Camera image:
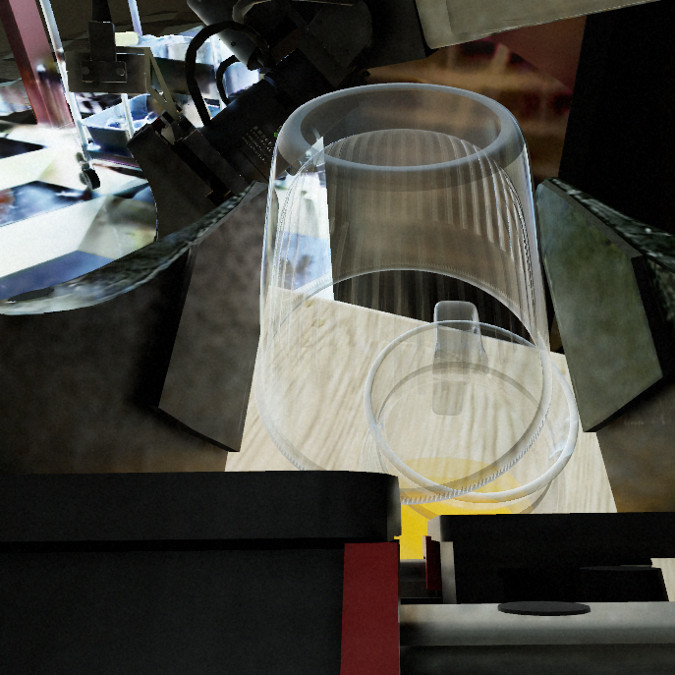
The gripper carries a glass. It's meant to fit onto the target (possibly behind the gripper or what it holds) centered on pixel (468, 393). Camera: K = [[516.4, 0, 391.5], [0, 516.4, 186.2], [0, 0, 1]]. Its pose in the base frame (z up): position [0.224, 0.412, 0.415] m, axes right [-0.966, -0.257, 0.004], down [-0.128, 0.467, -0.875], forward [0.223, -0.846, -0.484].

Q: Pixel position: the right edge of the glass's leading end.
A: (550, 371)

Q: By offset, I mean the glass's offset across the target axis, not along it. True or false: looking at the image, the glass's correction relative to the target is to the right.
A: True

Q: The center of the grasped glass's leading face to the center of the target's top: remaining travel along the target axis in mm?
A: 32.4 mm

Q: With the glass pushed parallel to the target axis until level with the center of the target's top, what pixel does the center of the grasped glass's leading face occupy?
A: (401, 426)

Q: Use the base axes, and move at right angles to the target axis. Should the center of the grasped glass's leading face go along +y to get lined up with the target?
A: no

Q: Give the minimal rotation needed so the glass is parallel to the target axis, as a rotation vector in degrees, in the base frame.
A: [1, -1, 0]

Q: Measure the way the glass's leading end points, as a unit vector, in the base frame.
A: [-0.02, -0.02, -1.00]

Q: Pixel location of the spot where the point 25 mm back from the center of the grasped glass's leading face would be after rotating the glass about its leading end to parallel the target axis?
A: (403, 294)

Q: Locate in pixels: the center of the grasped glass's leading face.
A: (402, 357)

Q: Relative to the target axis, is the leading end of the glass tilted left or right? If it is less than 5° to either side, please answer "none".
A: none

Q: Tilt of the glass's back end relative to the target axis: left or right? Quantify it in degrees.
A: 1° left

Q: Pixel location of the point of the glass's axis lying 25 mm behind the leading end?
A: (401, 295)

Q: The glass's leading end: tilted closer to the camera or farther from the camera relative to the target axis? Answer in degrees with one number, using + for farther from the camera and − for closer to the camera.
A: 1

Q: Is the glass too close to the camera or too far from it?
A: Too close

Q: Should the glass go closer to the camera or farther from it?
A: Farther
